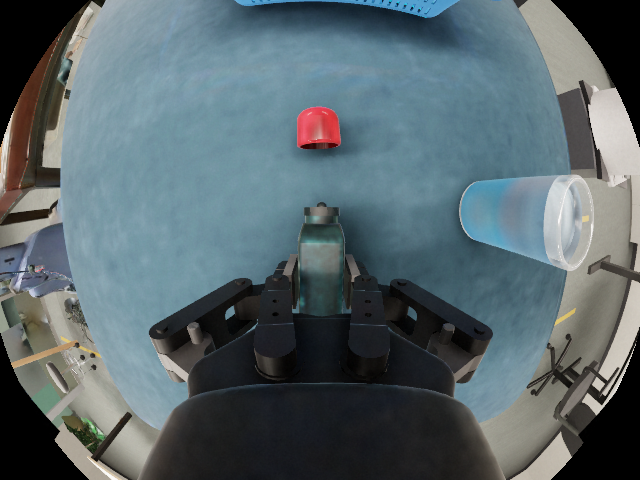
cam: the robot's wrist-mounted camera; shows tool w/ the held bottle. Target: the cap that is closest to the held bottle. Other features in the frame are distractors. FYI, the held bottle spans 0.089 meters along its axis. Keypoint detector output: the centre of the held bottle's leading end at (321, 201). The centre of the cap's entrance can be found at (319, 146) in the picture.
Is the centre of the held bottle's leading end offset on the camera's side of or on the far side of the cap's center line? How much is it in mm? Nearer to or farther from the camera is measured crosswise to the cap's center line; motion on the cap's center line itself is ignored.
Unclear from this view: somewhere between 9.0 mm to the camera's side and 7.0 mm to the far side. A closer look or another angle would help.

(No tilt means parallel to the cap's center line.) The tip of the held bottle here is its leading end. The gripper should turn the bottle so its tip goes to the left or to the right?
So the tip goes to the left.

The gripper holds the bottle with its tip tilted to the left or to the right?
The tip is tilted to the right.

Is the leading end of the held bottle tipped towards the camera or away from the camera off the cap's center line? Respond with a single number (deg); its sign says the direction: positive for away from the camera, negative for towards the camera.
7

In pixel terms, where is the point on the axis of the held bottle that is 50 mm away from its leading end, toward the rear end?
(321, 277)

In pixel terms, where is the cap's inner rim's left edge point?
(300, 147)

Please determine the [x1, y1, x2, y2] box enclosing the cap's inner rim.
[300, 142, 337, 149]

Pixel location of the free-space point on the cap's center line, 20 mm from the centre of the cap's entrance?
(320, 175)

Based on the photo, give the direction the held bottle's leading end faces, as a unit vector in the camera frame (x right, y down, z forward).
[0.01, -0.99, -0.11]

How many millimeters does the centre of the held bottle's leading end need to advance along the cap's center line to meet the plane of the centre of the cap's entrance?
36.7 mm

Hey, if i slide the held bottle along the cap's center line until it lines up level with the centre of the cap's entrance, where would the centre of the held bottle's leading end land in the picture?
(318, 145)

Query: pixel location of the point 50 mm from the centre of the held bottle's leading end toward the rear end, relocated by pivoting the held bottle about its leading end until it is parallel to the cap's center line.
(325, 274)

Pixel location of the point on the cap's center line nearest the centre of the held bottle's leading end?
(321, 201)
